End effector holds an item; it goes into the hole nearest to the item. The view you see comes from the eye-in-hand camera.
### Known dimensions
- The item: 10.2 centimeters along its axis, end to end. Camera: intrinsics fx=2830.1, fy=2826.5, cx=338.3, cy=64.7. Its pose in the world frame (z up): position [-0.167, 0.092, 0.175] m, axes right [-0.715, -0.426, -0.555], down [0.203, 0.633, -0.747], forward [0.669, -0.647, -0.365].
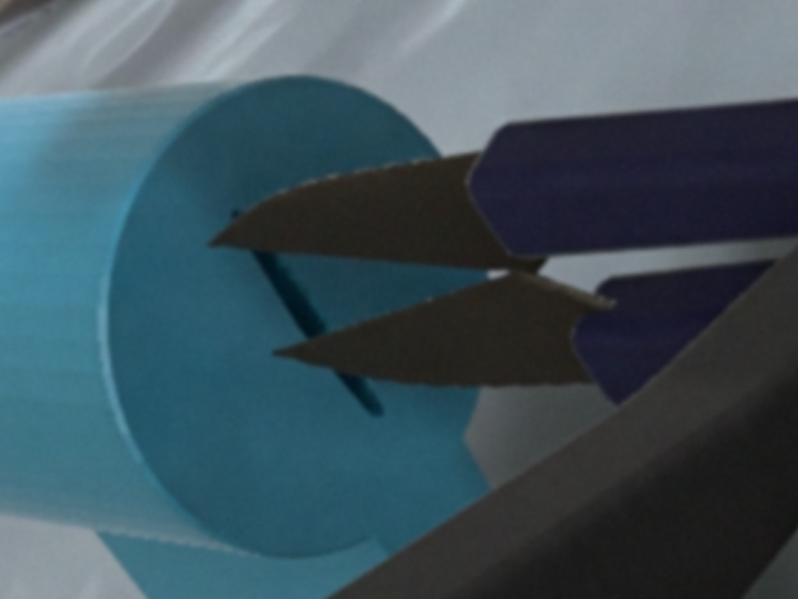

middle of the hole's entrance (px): (308, 315)
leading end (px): (238, 299)
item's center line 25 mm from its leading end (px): (476, 277)
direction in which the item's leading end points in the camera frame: [-0.74, 0.12, 0.67]
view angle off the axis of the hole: 36°
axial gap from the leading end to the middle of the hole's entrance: 2.3 mm
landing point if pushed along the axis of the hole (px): (222, 298)
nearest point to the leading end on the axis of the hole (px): (325, 316)

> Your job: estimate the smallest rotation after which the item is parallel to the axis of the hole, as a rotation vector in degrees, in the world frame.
[1, 4, -11]

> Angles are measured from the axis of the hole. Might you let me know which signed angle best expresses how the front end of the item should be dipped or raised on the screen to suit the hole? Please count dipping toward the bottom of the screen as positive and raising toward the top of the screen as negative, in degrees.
-5°

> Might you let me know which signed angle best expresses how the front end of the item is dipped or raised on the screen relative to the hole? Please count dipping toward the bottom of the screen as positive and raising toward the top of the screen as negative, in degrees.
+5°

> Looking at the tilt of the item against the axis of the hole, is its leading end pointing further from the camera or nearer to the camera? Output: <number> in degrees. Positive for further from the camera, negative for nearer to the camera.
-11

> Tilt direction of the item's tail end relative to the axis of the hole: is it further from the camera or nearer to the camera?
further

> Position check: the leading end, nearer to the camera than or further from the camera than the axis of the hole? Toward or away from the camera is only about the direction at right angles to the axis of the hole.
nearer

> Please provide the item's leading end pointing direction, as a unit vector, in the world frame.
[1.00, -0.04, 0.07]

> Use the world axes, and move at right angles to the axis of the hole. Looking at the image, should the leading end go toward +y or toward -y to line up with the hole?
-y
